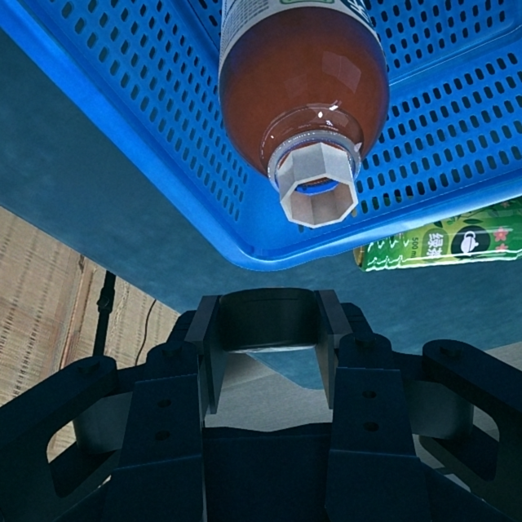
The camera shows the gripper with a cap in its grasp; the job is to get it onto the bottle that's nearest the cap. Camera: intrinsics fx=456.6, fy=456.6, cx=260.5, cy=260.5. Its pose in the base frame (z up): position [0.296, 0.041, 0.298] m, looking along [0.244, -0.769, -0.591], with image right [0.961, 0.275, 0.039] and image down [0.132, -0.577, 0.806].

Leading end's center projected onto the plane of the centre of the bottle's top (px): [264, 237]
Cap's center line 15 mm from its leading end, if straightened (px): [269, 338]
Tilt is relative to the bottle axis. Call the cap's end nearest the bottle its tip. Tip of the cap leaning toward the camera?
Yes
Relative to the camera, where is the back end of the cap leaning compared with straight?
Away from the camera
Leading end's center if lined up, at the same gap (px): [329, 262]
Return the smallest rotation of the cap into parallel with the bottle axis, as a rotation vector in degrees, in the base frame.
[-21, -7, 0]
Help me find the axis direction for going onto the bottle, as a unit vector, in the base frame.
[0.00, 0.00, -1.00]
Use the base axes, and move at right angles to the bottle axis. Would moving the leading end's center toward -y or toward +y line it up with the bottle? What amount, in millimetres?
+y, 21 mm
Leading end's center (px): [267, 295]
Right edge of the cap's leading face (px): [315, 292]
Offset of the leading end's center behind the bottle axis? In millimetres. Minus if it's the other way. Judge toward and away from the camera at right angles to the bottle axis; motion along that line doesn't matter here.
15
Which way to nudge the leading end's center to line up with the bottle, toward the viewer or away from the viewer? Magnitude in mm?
Toward, 15 mm
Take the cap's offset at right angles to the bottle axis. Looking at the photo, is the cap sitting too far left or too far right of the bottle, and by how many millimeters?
Too far left, 20 mm
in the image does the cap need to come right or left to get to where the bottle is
right
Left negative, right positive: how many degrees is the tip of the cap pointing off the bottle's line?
1.6°
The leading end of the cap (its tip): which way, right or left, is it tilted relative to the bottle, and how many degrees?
Right, 1.6°
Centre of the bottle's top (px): [319, 202]
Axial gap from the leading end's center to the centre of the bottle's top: 24 mm
